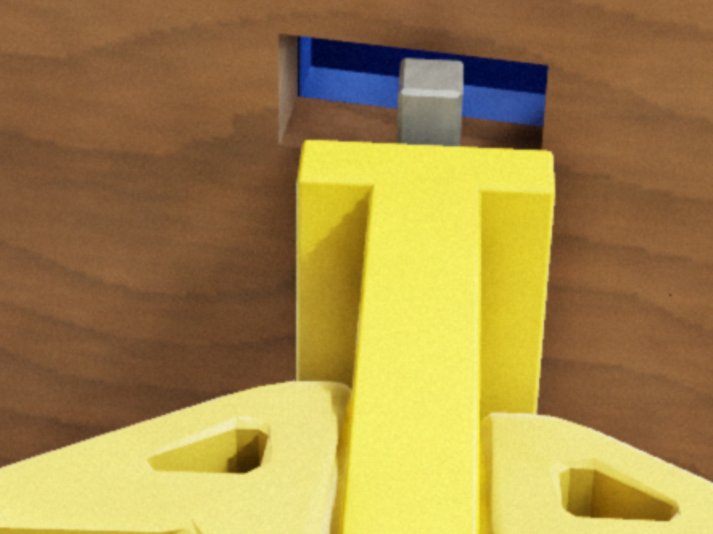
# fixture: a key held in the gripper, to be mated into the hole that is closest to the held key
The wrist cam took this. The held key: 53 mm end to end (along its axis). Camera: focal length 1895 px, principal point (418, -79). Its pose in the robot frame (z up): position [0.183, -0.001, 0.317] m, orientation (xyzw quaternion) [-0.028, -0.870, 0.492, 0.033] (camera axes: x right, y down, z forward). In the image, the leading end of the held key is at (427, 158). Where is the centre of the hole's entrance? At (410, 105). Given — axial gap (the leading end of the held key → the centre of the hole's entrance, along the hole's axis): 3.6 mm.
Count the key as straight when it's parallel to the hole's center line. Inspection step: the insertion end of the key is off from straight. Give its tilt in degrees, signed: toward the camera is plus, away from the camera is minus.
-1.8°
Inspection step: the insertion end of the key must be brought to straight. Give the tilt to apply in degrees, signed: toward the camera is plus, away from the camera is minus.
1.8°
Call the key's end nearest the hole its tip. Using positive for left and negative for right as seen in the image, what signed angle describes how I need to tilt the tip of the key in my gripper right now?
-7.0°
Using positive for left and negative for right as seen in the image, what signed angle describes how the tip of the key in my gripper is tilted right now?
7.0°
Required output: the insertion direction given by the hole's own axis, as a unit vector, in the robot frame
[-0.24, -0.97, -0.02]
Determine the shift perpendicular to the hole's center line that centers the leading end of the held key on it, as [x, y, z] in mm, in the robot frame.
[1.7, -0.5, 1.5]
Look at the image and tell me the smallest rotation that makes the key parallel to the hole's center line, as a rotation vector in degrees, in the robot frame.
[0, 0, -7]
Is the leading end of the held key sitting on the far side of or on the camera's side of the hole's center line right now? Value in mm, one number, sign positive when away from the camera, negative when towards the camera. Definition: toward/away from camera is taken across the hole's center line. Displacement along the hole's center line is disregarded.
1
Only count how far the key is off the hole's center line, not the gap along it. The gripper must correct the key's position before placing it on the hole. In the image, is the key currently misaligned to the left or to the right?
To the right
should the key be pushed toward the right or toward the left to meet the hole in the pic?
toward the left
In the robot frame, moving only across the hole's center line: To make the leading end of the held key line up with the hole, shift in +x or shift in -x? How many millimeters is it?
+x, 2 mm
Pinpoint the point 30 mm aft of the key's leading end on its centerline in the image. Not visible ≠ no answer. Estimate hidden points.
(411, 502)
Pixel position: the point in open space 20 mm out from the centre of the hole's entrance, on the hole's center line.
(354, 301)
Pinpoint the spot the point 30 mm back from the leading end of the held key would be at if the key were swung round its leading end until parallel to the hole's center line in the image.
(339, 499)
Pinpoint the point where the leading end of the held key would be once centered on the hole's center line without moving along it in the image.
(401, 136)
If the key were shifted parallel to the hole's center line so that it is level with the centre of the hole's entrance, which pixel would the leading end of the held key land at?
(436, 127)
